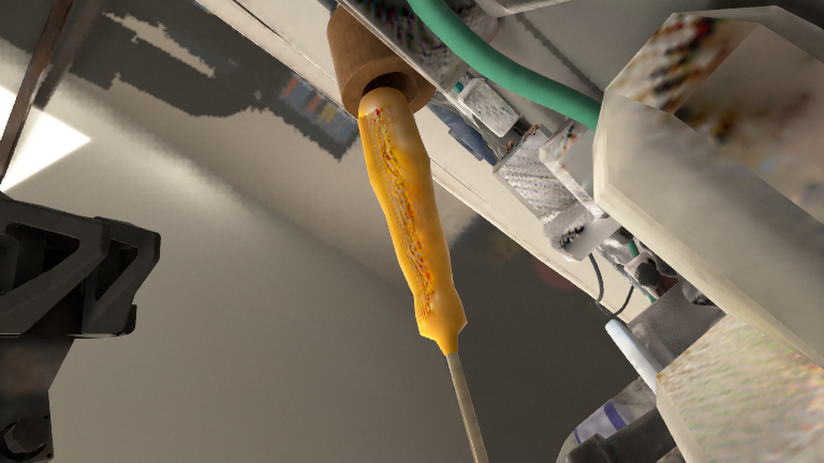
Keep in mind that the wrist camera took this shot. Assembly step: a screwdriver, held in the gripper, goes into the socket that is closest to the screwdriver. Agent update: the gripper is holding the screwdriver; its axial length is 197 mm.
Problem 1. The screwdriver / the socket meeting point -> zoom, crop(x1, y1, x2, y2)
crop(220, 10, 490, 280)
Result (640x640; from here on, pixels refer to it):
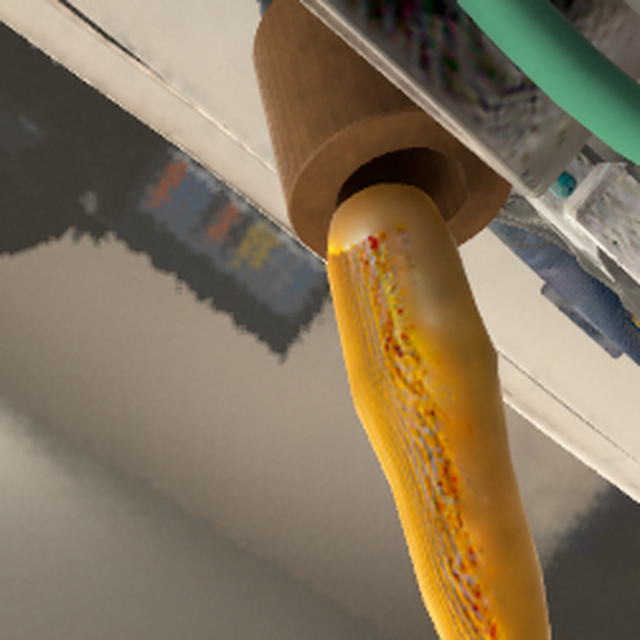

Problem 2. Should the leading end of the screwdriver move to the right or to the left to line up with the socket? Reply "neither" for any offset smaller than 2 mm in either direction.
Right

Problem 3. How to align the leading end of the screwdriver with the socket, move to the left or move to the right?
Right

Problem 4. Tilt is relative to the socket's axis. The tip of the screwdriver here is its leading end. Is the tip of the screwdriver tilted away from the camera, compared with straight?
Yes

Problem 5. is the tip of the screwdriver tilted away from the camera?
yes

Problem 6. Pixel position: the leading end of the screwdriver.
(380, 210)

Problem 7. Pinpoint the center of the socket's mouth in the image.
(403, 197)

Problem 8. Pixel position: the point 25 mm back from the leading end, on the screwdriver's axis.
(412, 332)

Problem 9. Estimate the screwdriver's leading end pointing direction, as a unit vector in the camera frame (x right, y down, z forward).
[-0.23, -0.87, 0.43]

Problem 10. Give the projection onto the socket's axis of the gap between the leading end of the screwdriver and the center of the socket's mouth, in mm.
1.6

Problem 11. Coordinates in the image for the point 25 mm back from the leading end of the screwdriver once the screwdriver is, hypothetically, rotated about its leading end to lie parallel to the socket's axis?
(414, 338)

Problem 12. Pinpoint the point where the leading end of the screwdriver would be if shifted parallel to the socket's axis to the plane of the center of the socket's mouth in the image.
(378, 202)

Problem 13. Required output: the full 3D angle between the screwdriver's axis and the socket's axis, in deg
4
